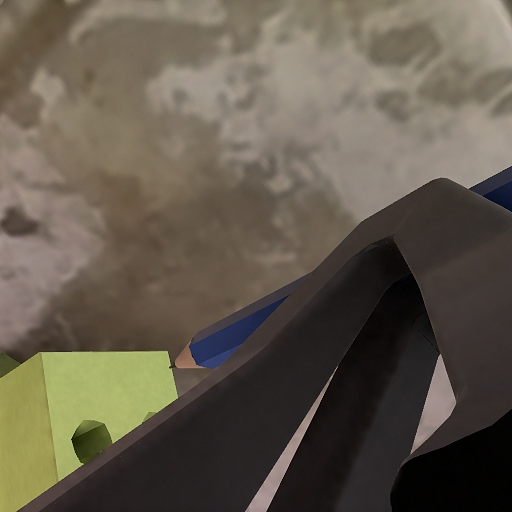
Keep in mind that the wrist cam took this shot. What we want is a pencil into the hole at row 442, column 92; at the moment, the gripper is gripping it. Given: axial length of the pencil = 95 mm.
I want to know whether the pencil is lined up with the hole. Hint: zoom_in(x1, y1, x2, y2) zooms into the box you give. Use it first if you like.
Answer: zoom_in(0, 212, 300, 512)
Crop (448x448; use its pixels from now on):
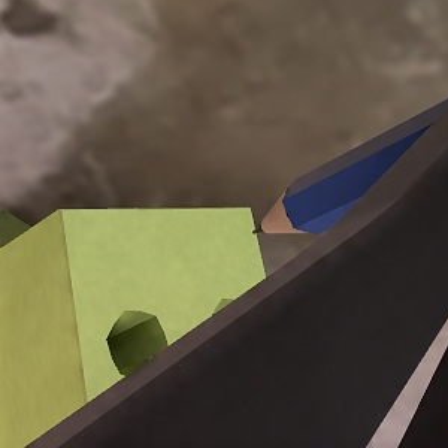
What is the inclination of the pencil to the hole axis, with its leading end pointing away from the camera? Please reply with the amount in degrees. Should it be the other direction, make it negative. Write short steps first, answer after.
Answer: If it were straight, the pencil would be seen about 45° from end-on
It's seen about 40° from end-on
Its tail end leans 45 - 40 = 5° nearer to the camera, so its leading end points further from the camera
=> 5
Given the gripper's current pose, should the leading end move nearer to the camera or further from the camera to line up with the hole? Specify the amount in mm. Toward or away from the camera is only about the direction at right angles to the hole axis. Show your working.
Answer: Leading end at x=253, y=232, hole at x=138, y=344
Gap along the axis ≈ 32.6 mm
Pushed straight in, it lands at x=118, y=302
Its miss has a component of 2.1 px nearer to the camera
Scale that way ≈ 5.72 px/mm
Offset = 2.1 / 5.72 = 0.4 mm
=> Further, 0.4 mm
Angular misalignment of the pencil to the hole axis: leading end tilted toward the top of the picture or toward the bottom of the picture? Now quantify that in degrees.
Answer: Up, 1°
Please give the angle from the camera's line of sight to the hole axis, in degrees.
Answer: 35°
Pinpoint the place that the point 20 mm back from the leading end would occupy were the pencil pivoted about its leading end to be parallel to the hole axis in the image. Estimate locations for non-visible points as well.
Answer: x=359, y=178
